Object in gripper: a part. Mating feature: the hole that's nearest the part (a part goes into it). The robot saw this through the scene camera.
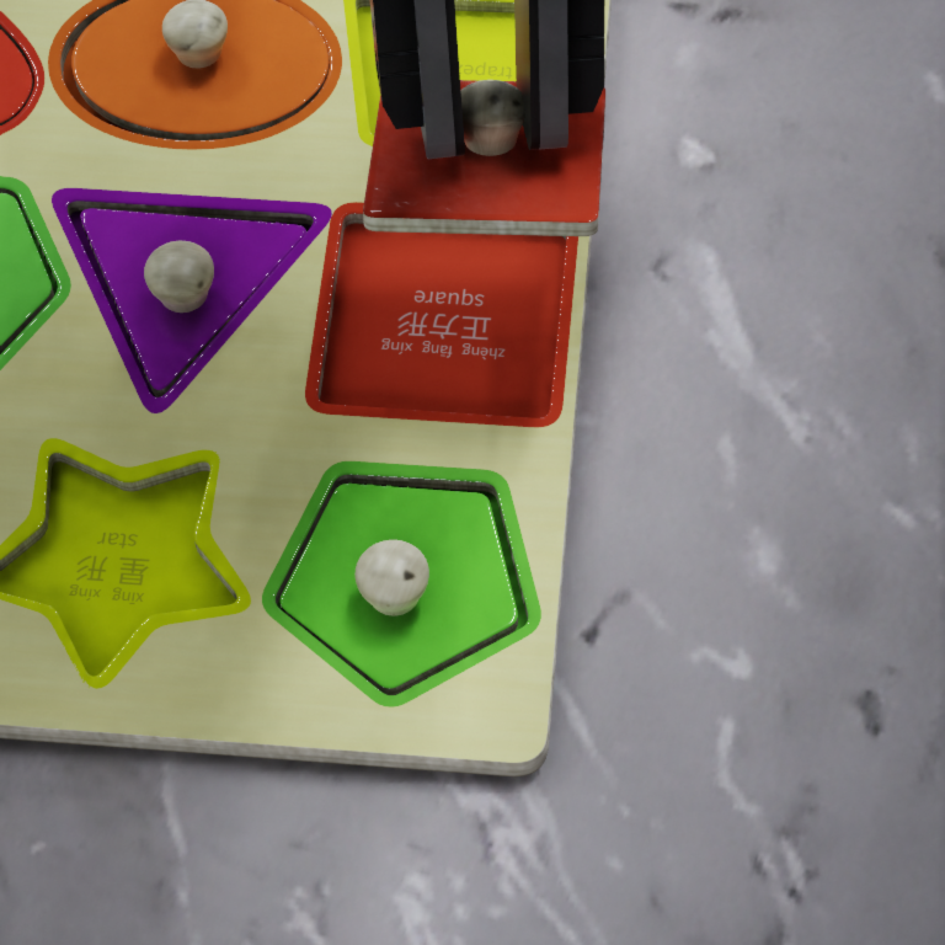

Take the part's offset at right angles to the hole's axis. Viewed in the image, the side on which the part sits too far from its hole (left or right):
Right

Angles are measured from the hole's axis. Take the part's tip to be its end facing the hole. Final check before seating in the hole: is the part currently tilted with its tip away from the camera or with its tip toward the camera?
It is tilted with its tip 16° toward the camera.

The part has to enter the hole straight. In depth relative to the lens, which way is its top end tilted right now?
Away from the lens

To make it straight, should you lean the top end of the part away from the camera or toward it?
toward

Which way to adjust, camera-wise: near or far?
Near.

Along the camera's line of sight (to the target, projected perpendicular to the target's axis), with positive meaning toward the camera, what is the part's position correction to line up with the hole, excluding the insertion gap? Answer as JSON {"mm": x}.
{"mm": 7.7}

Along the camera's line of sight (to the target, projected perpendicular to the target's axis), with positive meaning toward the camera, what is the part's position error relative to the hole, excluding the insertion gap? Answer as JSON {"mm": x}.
{"mm": -7.7}

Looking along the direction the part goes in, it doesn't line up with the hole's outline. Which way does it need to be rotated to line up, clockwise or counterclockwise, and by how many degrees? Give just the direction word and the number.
clockwise 2
